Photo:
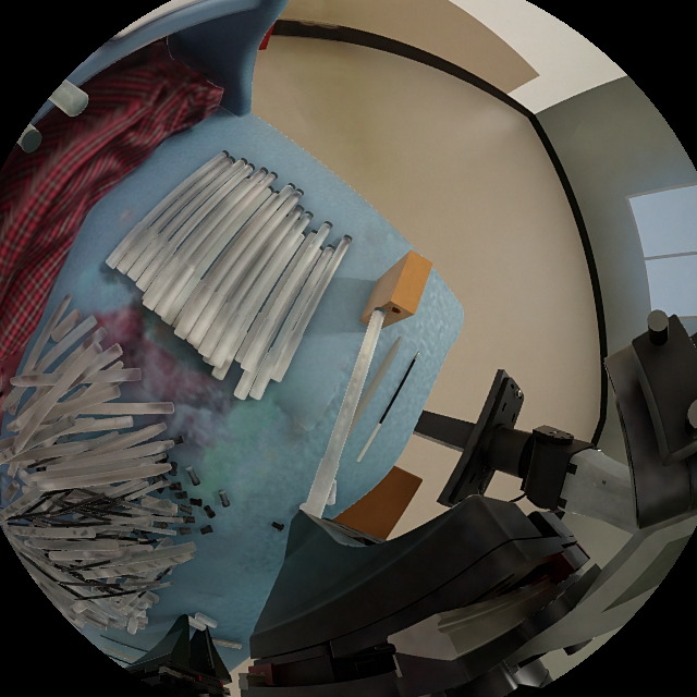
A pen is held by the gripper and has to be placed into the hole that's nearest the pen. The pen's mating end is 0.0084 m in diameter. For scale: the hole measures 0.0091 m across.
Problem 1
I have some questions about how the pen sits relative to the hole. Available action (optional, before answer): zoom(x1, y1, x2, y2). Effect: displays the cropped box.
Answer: zoom(330, 250, 440, 360)
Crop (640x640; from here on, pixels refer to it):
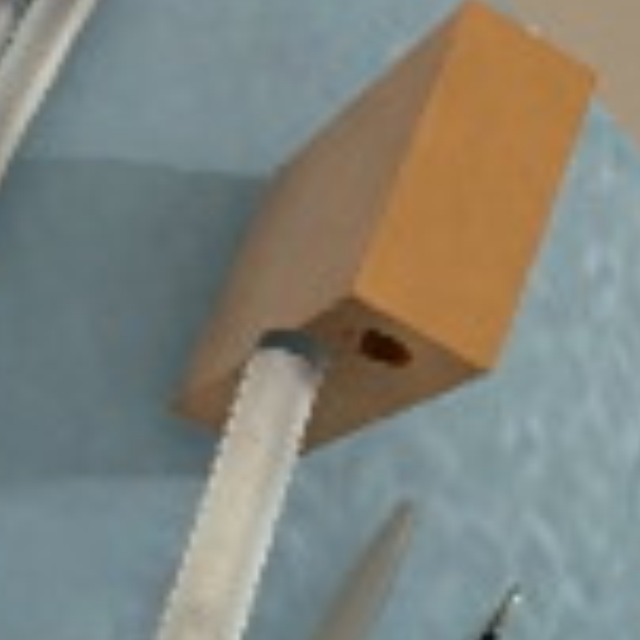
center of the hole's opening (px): [377, 346]
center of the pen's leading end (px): [291, 345]
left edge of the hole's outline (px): [343, 332]
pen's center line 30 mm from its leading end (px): [223, 560]
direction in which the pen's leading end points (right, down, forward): [0.30, -0.85, 0.42]
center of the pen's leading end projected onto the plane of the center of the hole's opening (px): [312, 297]
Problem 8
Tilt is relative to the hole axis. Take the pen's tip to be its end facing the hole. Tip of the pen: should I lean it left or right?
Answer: Right.
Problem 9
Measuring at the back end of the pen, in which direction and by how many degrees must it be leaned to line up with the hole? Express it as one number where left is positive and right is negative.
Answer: +5°
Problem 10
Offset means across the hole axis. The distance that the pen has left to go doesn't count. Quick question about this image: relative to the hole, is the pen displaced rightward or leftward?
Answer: It's displaced leftward.
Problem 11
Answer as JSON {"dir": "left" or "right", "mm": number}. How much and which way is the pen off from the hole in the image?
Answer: {"dir": "left", "mm": 9.7}
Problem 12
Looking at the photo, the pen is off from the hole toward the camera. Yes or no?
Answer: Yes
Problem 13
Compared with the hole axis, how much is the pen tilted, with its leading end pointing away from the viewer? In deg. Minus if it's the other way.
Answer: 13
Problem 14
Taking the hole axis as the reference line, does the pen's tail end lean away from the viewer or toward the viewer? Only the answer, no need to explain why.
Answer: toward
